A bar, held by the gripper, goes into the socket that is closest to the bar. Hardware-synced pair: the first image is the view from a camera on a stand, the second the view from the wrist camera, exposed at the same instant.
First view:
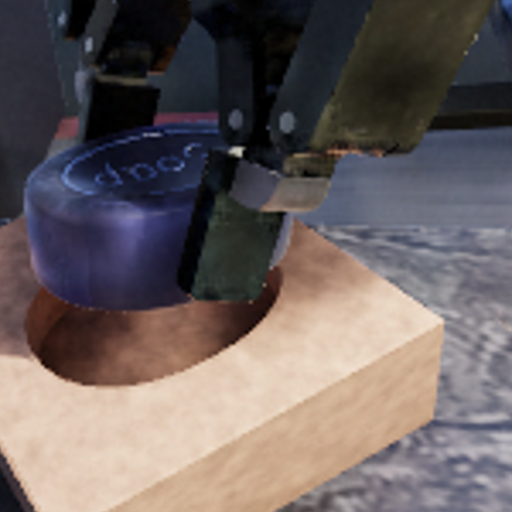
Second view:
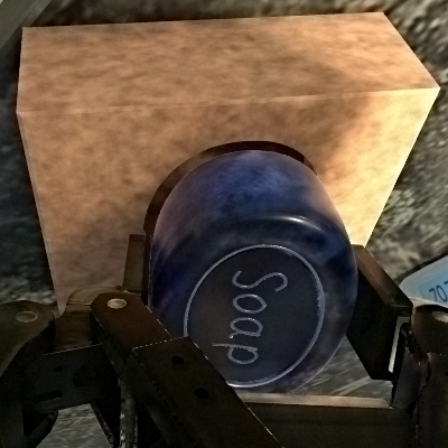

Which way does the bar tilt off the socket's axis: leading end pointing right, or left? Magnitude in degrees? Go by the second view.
3° right

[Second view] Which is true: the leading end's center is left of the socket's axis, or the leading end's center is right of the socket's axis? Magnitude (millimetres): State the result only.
1.3 mm right

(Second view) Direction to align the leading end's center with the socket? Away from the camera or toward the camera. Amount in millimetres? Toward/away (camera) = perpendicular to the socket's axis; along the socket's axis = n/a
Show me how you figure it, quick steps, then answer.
The second view: leading end at (240, 253), socket at (229, 231)
The first view: leading end at (158, 254), socket at (149, 296)
Let g be the gap along the axis, d the offset away from the second view's camera, and s the offset to the right in the second view
s ≈ 1.3 mm
In the second view it looks 7.3 mm out along the axis: 0.78 g + 0.62 d = 7.3
In the first view it looks 11.3 mm out along the axis: 0.7 g - 0.48 d - 0.53 s = 11.3
Solving: g = 13.5 mm, d = -5.2 mm
So: 5.2 mm away

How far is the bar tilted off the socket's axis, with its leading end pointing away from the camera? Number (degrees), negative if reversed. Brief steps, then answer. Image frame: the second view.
If it were straight, the bar would be seen about 54° from end-on
It's seen about 40° from end-on
Its rear end leans 54 - 40 = 14° toward the camera, so its leading end points away from the camera
So: 14
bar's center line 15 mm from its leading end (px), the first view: (158, 207)
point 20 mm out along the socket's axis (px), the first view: (139, 246)
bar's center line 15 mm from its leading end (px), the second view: (246, 287)
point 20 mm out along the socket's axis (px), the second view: (243, 280)
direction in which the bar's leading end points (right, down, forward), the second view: [0.00, -0.60, 0.80]
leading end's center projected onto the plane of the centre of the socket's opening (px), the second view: (231, 220)
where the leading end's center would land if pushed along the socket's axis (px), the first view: (164, 287)

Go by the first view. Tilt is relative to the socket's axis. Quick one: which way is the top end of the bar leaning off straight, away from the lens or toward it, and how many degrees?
Away from the lens, 12°
